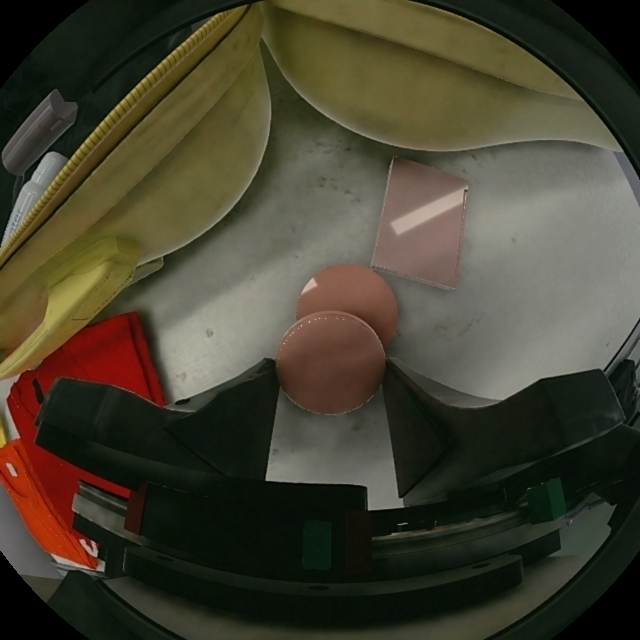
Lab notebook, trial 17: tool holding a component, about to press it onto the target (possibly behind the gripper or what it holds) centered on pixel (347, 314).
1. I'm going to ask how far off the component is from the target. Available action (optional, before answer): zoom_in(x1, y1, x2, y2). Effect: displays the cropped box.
zoom_in(160, 190, 470, 500)
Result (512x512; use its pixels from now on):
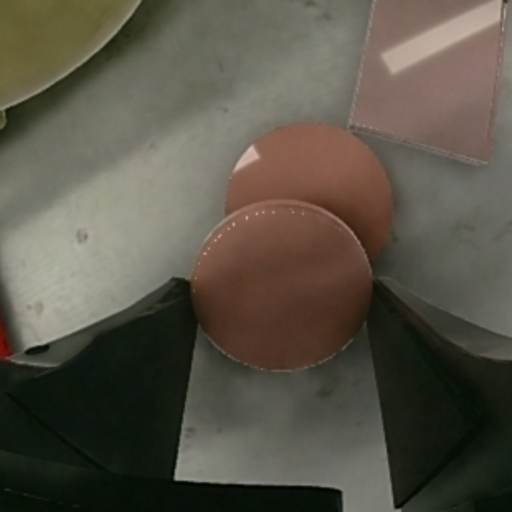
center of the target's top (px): (309, 206)
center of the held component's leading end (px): (281, 285)
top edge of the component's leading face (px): (281, 199)
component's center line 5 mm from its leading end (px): (281, 292)
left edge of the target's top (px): (223, 206)
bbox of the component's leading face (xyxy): [193, 199, 368, 359]
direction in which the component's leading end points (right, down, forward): [0.02, -0.25, 0.97]
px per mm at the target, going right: 3.0
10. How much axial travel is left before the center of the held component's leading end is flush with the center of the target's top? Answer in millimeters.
Can't tell exactly from nearly end-on: about 0 to 16 mm. A side view would help.
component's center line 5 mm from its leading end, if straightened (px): (281, 288)
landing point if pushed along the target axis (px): (281, 282)
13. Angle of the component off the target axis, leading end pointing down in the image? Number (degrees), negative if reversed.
-13
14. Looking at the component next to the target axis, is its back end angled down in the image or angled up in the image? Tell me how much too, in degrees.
down, 13°
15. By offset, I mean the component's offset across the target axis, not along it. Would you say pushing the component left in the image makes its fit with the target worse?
Yes
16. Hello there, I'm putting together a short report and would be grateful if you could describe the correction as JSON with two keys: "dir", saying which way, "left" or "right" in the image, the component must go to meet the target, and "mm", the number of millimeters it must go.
{"dir": "right", "mm": 9.3}
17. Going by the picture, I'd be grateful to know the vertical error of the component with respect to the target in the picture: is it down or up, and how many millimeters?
Down, 25.4 mm
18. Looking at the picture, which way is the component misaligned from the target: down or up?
Down
